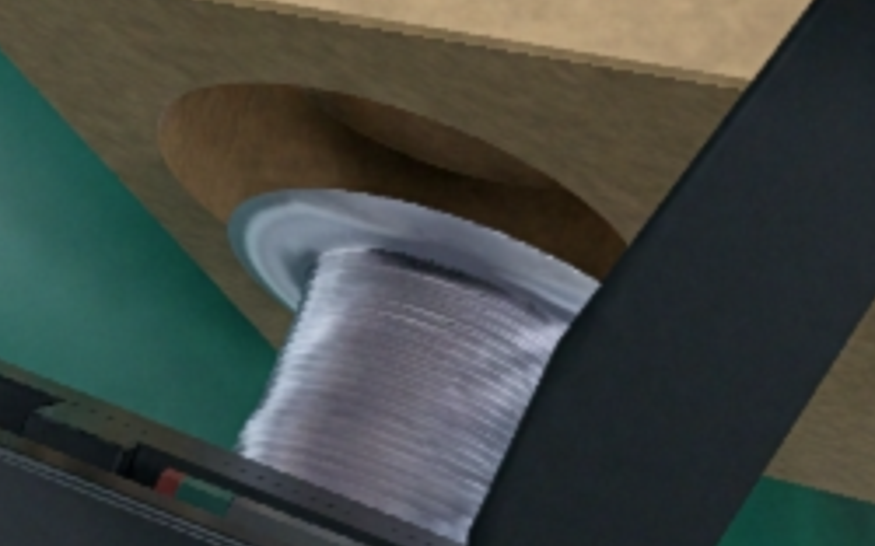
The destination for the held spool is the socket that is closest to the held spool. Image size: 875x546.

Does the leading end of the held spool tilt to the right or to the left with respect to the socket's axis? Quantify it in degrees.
3° right

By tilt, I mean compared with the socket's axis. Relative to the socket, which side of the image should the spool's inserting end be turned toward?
Left

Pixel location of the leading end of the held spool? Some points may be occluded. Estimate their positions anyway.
[456, 315]

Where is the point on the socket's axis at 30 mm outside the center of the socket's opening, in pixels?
[324, 432]

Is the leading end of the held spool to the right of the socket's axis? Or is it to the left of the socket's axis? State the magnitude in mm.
11.5 mm right

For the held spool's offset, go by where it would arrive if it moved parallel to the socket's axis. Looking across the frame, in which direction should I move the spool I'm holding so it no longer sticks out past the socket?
To the left.

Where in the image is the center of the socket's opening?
[398, 227]

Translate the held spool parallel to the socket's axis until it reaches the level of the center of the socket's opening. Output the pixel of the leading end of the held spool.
[470, 271]

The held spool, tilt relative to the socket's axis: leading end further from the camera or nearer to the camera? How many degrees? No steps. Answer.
2° further

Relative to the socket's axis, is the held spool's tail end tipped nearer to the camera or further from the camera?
Nearer

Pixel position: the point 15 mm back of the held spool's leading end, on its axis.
[417, 412]

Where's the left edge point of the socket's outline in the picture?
[156, 140]

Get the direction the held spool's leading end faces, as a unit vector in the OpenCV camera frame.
[0.34, -0.90, 0.28]

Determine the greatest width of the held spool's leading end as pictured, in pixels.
488

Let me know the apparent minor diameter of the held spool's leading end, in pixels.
167

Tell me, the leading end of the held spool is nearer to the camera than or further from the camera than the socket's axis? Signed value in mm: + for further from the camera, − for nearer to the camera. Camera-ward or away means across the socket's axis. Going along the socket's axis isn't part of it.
+6.6

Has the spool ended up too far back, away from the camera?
Yes

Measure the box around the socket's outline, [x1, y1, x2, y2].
[156, 82, 641, 333]
